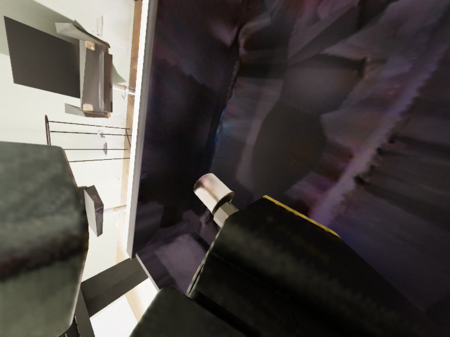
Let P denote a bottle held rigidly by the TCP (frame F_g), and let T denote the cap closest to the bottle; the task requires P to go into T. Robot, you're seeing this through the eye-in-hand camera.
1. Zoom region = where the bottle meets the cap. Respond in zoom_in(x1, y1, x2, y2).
zoom_in(170, 150, 270, 250)
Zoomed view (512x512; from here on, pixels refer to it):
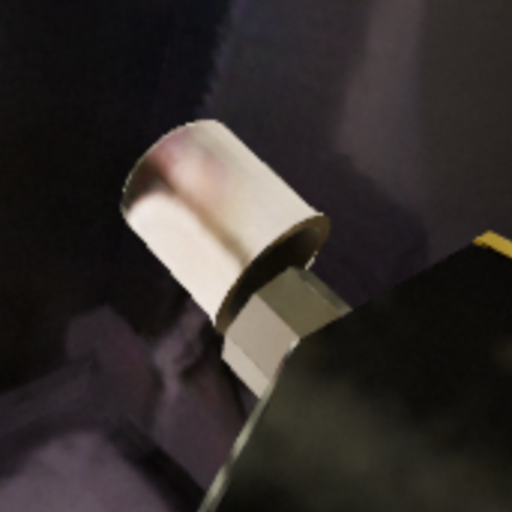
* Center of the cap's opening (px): (275, 274)
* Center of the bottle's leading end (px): (266, 312)
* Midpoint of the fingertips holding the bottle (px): (443, 434)
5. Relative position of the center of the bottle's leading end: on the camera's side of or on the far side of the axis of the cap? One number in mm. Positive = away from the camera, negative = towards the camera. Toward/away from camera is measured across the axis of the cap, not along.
-1.7
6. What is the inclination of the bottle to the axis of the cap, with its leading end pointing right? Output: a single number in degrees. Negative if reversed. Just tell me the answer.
-2.0
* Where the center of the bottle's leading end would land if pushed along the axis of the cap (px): (250, 295)
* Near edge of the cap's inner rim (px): (261, 258)
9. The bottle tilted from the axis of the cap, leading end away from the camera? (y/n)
Yes
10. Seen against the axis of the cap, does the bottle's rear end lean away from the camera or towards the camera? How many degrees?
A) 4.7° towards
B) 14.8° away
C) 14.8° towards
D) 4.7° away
A
